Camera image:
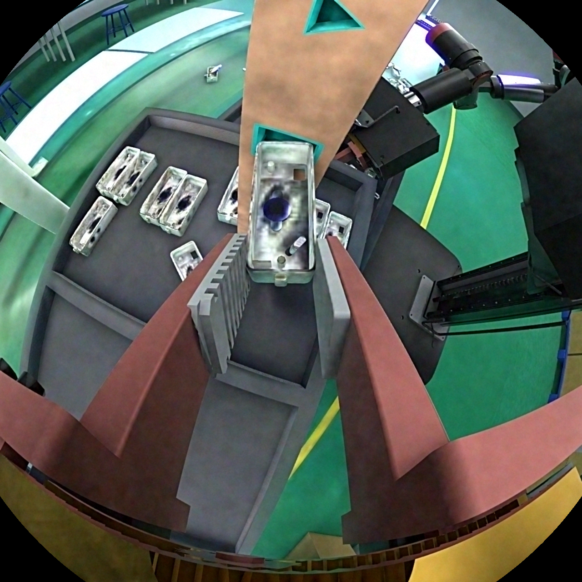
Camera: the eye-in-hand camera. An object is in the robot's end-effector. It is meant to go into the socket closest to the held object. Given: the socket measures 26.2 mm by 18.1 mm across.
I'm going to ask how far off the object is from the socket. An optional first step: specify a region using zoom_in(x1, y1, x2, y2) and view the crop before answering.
zoom_in(120, 90, 350, 320)
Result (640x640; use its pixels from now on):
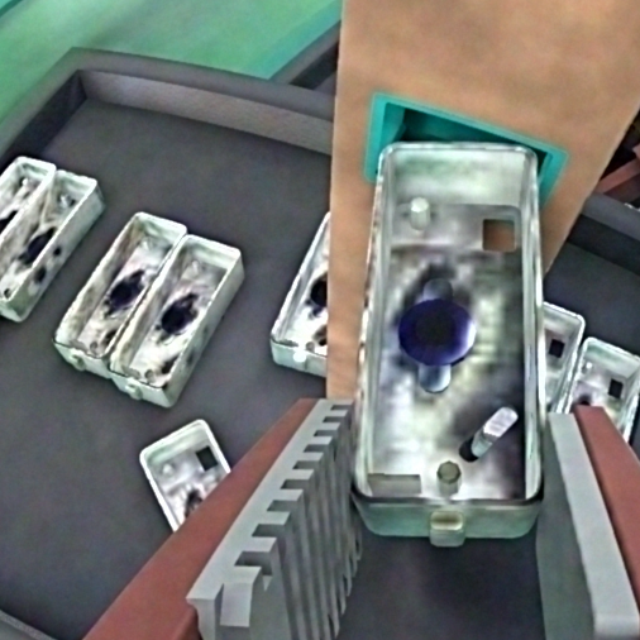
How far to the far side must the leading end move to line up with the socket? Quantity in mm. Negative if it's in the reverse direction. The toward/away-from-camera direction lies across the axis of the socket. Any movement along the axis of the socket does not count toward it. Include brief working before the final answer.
Leading end at (459, 168), socket at (458, 164)
Gap along the axis ≈ 1.4 mm
Pushed straight in, it lands at (461, 162)
Its miss has a component of 2.6 px to the near side
Scale that way ≈ 4.24 px/mm
Offset = 2.6 / 4.24 = 0.6 mm
Answer: 0.6
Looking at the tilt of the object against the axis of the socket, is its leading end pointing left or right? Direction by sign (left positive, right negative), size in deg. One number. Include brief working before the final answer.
Leading end at (459, 168)
50 mm back along its center line: (448, 465)
If it were straight, that would be at (351, 450)
The difference has a component of 95.9 px right
At about 8.05 px/mm, that's 95.9 / 8.05 = 11.9 mm
Its back end leans asin(11.9 / 50) = 14° that way, so its leading end points left
Answer: 14
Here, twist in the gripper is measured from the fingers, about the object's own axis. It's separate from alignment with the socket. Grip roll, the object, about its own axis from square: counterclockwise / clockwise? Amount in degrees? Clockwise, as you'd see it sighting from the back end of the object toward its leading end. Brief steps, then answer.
Across its leading end, its midline runs from (394, 168) to (523, 170)
Square in the fingers, that would run from (395, 169) to (523, 169)
So it's rolled about 1° clockwise
Answer: clockwise, 1 degree
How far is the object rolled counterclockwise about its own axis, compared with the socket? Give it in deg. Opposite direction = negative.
10
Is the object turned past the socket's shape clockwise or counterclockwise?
counterclockwise
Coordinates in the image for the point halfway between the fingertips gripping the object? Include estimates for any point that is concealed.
(448, 478)
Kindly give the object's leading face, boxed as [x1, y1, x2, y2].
[391, 136, 527, 199]
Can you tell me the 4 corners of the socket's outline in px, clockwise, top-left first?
(385, 101), (554, 154), (522, 224), (375, 177)
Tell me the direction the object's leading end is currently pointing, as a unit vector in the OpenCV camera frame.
[0.01, -0.98, 0.21]
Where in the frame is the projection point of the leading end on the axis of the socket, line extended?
(456, 170)
